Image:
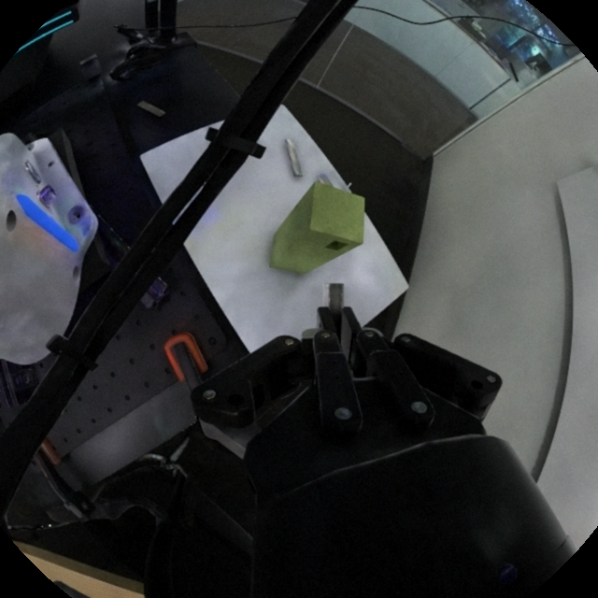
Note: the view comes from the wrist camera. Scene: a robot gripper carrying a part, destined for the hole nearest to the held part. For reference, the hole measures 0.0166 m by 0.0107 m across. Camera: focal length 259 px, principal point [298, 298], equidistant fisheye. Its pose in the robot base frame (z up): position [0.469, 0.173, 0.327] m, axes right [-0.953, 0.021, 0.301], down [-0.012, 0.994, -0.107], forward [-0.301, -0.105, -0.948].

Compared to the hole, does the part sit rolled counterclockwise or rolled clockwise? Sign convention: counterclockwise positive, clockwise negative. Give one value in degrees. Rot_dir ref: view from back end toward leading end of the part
9

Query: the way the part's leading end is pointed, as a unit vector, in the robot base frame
[0.01, -0.99, 0.13]

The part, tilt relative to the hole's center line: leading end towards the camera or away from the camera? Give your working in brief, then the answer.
If it were straight, the part would be seen about 77° from end-on
It's seen about 88° from end-on
Its back end leans 88 - 77 = 11° away from the camera, so its leading end points towards the camera
Answer: Towards

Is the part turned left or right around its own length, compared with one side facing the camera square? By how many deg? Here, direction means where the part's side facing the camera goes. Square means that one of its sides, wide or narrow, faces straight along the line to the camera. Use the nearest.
Right, 17 degrees

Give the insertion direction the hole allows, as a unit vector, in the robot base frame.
[-0.14, -0.99, 0.00]

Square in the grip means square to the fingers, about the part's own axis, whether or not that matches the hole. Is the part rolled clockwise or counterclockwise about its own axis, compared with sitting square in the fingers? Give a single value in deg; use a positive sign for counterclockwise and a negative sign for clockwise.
-8

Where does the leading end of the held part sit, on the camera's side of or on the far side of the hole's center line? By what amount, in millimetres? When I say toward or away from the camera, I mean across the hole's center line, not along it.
Far side, 0.1 mm

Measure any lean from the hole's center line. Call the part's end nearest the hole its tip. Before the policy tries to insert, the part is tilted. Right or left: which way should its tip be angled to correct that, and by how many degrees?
Right, 5 degrees

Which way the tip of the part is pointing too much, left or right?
It points too much to the left.
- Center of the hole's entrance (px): [336, 245]
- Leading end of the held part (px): [333, 283]
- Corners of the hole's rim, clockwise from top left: [324, 247], [334, 240], [349, 244], [337, 250]
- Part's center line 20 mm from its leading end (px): [333, 313]
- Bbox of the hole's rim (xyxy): [324, 240, 349, 250]
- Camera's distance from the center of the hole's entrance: 17.9 cm
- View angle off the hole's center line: 69 degrees
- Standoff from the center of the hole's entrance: 26.5 mm
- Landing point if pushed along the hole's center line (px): [336, 245]
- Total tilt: 11 degrees
